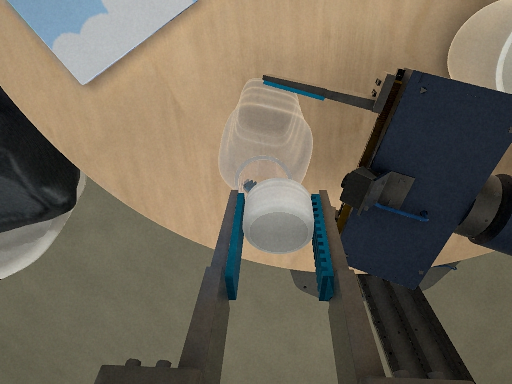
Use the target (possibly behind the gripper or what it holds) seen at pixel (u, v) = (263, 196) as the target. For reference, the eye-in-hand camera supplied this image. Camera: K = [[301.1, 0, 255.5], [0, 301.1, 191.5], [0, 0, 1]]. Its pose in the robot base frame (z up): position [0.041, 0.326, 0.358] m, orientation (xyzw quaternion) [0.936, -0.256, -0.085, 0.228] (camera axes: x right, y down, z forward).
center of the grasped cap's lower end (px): (278, 201)
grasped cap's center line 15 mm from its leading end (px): (278, 222)
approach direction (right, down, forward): [0.04, -0.47, 0.88]
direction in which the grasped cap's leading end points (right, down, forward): [0.05, -0.63, 0.77]
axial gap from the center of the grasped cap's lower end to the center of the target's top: 7 mm
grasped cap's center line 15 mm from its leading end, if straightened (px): (279, 217)
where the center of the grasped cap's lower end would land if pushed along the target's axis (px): (278, 194)
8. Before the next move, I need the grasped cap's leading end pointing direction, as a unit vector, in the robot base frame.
[0.11, 0.16, -0.98]
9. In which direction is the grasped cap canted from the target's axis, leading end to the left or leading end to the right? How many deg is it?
1° right
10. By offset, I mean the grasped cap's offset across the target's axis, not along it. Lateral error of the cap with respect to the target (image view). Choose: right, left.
Right
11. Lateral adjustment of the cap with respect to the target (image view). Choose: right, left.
Left
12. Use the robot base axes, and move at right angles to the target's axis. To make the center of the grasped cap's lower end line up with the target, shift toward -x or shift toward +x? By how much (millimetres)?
7 mm -x
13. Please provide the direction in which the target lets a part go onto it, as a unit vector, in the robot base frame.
[0.00, 0.00, -1.00]
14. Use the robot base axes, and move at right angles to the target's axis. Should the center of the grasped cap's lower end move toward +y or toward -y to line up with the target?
+y
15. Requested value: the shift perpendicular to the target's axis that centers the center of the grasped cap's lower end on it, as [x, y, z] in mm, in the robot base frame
[-7.3, 3.0, 0.0]
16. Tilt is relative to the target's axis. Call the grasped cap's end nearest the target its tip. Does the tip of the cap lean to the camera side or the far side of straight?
It leans to the camera side, by 11°.
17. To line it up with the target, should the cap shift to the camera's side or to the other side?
the other side
